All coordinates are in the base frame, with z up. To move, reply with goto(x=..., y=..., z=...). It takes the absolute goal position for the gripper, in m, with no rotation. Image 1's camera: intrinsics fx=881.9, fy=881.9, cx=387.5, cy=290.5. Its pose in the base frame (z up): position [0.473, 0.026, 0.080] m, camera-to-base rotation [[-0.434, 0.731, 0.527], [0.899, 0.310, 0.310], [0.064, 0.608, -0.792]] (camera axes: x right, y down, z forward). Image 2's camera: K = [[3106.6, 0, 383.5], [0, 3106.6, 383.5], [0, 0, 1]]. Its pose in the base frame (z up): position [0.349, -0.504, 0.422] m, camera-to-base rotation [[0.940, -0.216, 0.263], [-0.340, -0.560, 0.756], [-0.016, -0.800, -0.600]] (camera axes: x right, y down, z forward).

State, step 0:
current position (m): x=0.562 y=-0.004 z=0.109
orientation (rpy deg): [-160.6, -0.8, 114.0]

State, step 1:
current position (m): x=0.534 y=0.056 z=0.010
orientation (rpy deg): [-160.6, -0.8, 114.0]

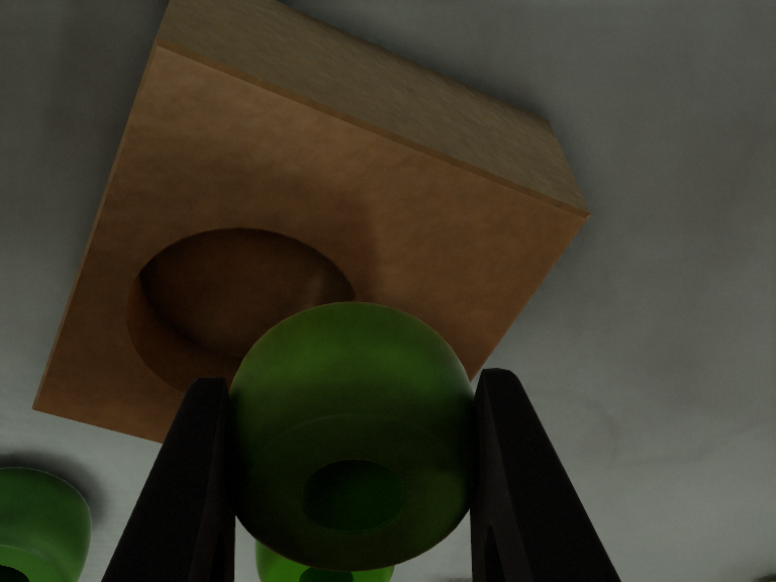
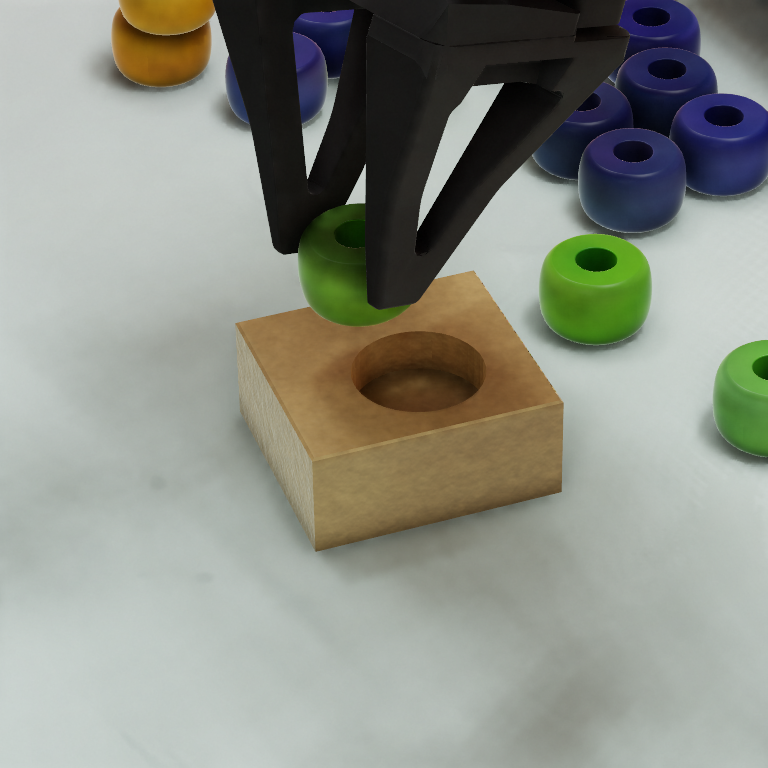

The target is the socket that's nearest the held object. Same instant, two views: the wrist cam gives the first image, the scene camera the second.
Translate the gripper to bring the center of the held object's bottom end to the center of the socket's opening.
goto(x=0.544, y=0.045, z=-0.007)
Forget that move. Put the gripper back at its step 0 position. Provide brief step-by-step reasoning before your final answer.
Now at x=0.534 y=0.056 z=0.010
Move by x=0.028 y=-0.060 z=0.099
x: 0.534 + 0.028 = 0.562
y: 0.056 - 0.060 = -0.004
z: 0.010 + 0.099 = 0.109
So: goto(x=0.562, y=-0.004, z=0.109)
